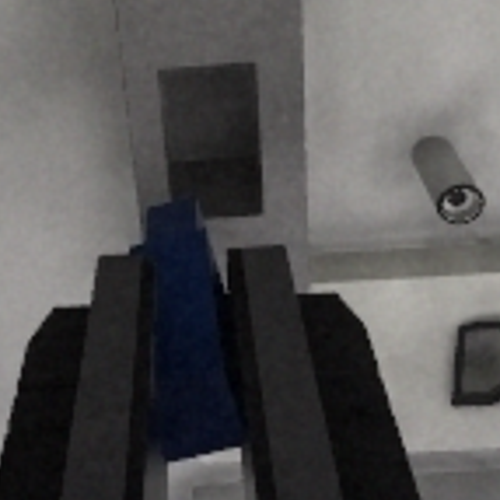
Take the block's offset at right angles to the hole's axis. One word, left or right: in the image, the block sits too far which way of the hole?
left
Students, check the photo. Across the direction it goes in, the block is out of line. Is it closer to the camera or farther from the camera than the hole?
Farther
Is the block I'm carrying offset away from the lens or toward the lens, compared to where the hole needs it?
It's offset away from the lens.
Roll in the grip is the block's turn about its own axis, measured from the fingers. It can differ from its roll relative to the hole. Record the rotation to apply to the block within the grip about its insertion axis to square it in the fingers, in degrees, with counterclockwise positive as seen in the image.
-12°
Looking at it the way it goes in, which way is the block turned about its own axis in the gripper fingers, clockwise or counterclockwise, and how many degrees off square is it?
12° counterclockwise
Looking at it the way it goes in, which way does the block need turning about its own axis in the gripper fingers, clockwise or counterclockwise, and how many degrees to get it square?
12° clockwise
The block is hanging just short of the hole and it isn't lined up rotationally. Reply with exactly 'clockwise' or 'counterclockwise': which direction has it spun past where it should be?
counterclockwise
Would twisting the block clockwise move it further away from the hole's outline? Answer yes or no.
No
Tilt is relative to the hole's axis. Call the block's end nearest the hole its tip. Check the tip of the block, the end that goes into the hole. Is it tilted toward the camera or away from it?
Away from it
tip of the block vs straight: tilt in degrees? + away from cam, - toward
+6°
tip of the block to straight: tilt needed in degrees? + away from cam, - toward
-6°
